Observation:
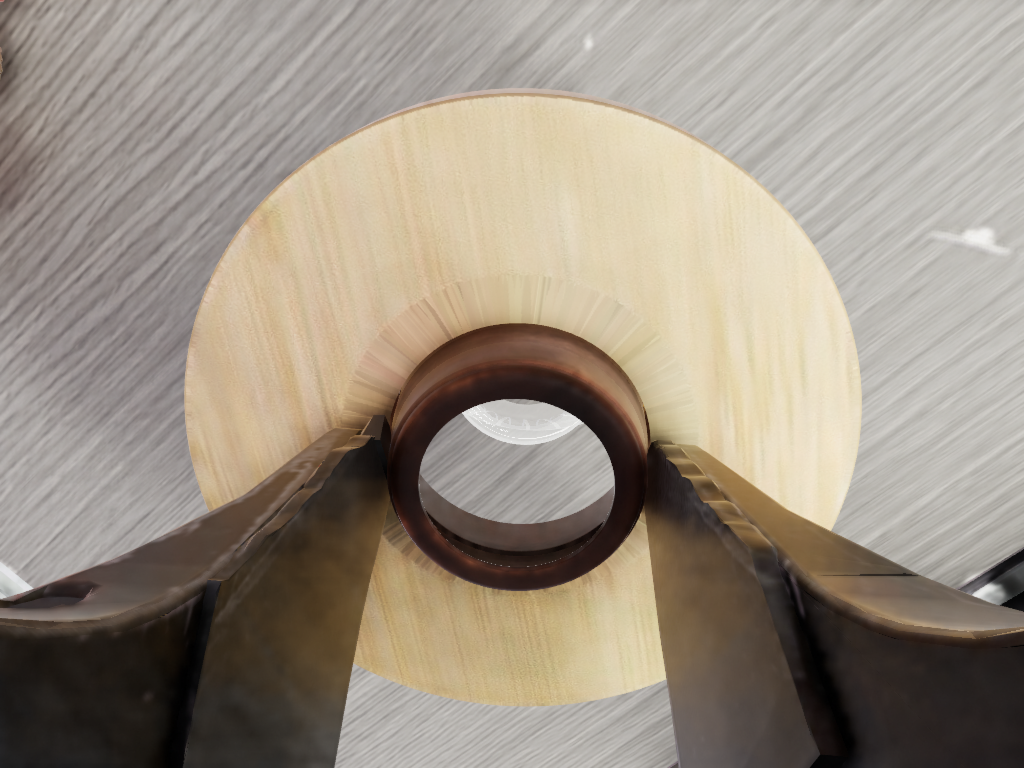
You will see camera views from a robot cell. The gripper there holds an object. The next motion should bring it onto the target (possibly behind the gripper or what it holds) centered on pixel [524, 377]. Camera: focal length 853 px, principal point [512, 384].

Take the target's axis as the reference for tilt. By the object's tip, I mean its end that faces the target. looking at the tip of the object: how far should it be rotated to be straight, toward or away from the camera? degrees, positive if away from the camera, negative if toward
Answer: +1.6°
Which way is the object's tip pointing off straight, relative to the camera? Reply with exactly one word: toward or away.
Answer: toward
